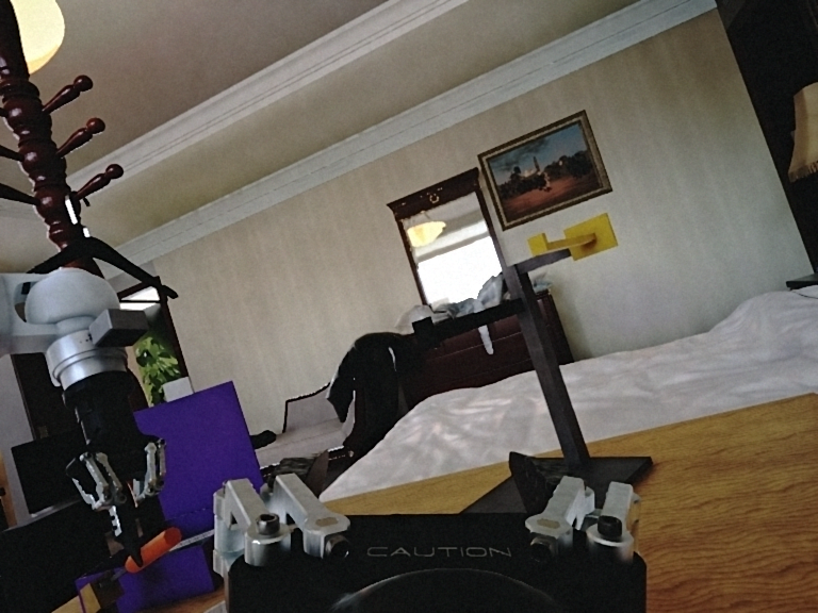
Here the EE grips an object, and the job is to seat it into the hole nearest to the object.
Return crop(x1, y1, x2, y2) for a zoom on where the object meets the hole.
crop(60, 503, 170, 613)
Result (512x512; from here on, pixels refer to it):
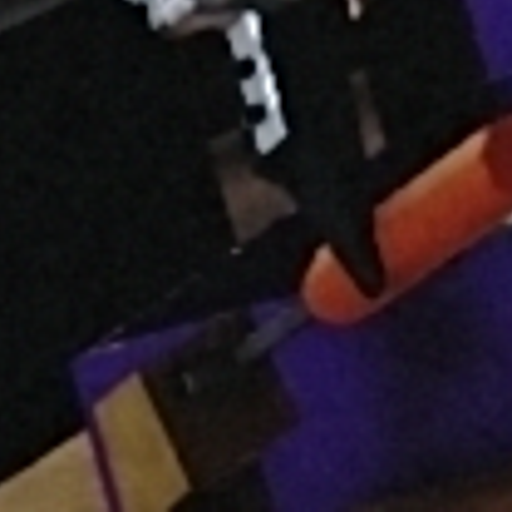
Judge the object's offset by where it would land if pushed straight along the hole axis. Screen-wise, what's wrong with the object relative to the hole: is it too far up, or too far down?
It's too far down on the screen.
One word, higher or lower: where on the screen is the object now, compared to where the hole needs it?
lower
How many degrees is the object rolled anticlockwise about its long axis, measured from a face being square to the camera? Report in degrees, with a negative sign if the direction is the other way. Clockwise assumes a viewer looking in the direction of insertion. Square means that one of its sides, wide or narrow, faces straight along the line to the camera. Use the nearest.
-10
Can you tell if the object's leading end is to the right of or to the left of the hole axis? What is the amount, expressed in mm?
Right, 1.7 mm
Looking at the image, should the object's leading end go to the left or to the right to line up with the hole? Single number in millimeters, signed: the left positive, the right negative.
+1.7
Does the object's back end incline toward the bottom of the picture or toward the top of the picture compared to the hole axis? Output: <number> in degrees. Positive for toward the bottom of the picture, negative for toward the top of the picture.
+1
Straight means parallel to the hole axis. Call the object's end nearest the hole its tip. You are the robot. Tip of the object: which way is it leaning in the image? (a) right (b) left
b
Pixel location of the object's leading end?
[216, 370]
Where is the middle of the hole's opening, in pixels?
[204, 366]
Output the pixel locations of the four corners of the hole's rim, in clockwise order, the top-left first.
[163, 372], [231, 333], [243, 359], [176, 399]
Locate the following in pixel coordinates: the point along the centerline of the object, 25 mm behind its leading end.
[269, 332]
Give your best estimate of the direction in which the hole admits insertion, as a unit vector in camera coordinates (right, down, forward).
[-0.69, 0.59, 0.41]
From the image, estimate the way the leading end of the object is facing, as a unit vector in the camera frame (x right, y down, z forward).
[-0.72, 0.56, 0.41]
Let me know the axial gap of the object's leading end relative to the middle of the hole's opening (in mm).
5.4 mm
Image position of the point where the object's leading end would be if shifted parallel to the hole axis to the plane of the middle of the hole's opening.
[206, 379]
